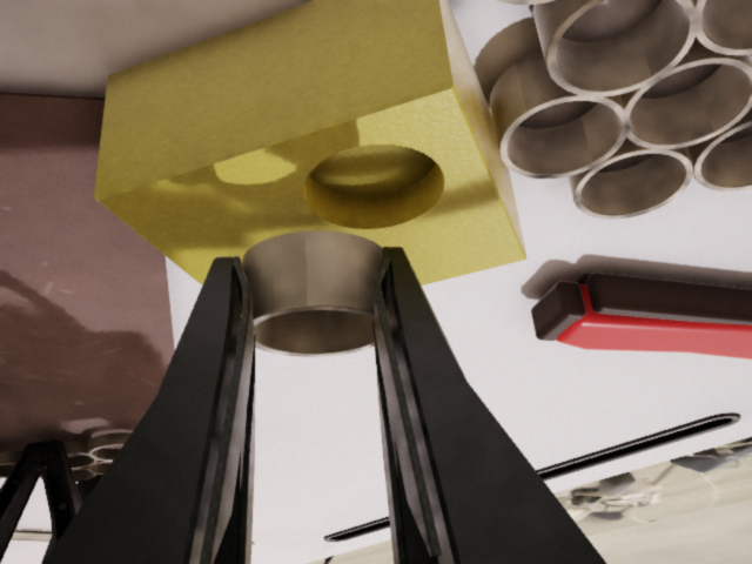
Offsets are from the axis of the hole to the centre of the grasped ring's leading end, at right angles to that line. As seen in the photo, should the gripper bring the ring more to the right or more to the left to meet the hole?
It should bring it more to the right.

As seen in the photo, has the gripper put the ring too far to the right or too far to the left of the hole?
It has put it too far to the left.

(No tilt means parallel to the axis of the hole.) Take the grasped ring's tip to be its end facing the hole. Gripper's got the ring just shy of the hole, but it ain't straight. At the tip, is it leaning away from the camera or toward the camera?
Toward

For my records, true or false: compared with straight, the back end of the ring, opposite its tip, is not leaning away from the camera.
False

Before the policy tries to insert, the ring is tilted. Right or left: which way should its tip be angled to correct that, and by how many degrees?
Left, 2 degrees

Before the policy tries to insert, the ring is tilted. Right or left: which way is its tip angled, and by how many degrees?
Right, 2 degrees

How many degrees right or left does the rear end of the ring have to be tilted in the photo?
2° right.
